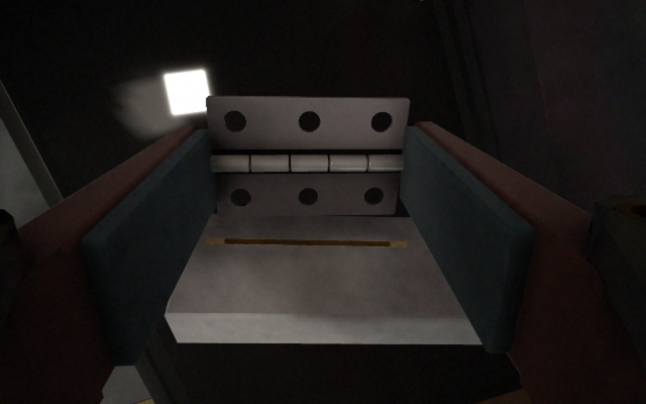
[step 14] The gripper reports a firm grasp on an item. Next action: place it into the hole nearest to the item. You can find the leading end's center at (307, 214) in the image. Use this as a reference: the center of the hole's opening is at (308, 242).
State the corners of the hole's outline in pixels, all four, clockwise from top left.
(224, 238), (390, 241), (390, 246), (223, 243)
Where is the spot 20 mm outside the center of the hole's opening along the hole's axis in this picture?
(309, 196)
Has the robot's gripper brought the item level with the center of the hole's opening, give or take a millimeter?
No
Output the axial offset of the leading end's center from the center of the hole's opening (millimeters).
12.3 mm
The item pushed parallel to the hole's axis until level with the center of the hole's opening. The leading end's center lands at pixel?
(307, 242)
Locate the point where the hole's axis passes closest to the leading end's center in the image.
(308, 215)
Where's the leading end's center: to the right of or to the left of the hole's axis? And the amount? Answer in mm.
Left, 0.3 mm
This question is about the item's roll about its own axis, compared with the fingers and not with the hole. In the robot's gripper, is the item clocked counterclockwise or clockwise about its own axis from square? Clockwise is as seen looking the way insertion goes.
Counterclockwise
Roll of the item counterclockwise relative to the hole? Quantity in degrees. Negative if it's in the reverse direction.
3
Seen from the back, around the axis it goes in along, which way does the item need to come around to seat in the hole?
Clockwise
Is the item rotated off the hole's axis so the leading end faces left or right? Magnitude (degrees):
Right, 1°
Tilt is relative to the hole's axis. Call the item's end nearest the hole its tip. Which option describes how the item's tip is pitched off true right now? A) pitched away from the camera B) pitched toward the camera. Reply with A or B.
B
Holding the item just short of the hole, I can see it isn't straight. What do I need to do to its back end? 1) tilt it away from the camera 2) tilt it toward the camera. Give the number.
2
